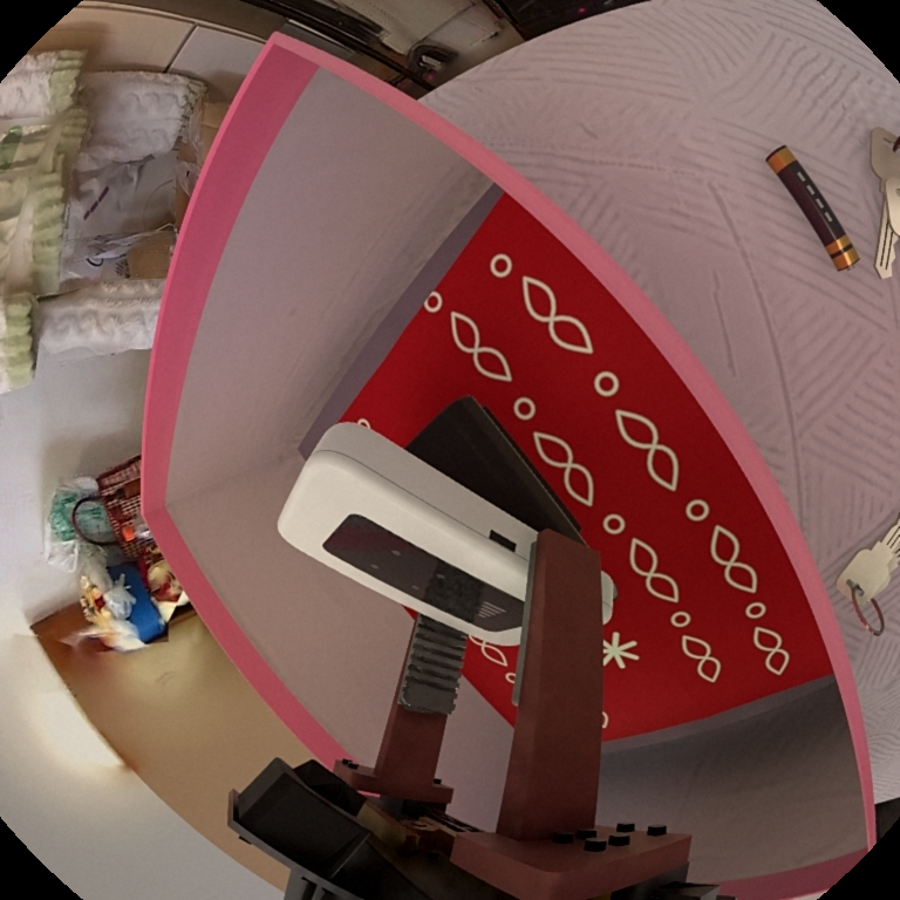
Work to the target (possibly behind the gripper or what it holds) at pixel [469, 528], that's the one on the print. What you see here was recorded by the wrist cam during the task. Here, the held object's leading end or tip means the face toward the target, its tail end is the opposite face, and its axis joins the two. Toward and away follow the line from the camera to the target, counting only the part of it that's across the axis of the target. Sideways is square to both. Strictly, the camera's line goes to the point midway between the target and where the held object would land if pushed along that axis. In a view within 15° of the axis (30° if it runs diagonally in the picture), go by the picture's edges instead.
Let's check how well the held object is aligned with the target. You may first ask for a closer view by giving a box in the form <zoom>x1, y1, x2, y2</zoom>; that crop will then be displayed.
<zoom>200, 230, 730, 760</zoom>
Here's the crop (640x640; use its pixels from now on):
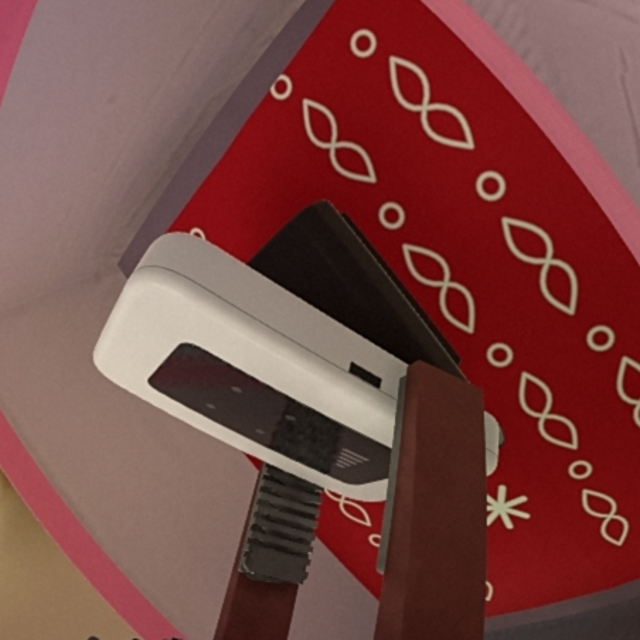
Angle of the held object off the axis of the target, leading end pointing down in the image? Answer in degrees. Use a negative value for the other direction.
-25
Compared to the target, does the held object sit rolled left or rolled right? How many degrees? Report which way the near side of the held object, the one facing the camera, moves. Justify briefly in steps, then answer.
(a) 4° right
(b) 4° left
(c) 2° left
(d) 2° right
Across its leading end, its midline runs from (132, 282) to (434, 450)
Matched to the target, that would run from (134, 278) to (429, 451)
So it's rolled about 2° left
Answer: c
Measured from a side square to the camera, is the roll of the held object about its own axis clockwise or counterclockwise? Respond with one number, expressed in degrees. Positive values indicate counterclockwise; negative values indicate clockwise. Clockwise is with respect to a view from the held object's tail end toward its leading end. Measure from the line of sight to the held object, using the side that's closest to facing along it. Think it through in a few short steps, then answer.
Across its leading end, its midline runs from (132, 282) to (434, 450)
Square to the camera, that would run from (128, 323) to (475, 427)
So it's rolled about 24° clockwise
Answer: -24
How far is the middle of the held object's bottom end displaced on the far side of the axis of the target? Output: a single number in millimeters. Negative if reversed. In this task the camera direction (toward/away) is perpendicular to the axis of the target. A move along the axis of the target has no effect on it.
-11.9
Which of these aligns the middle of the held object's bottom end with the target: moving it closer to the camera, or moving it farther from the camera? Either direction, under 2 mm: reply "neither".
Farther
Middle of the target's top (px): (324, 360)
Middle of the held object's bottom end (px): (300, 380)
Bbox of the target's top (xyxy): [206, 209, 465, 476]
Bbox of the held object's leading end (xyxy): [108, 211, 512, 467]
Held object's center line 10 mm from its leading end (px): (289, 414)
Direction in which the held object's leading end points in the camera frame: [0.25, -0.70, 0.66]
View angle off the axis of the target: 41°
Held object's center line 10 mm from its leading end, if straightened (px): (279, 400)
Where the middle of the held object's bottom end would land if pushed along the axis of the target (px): (345, 337)
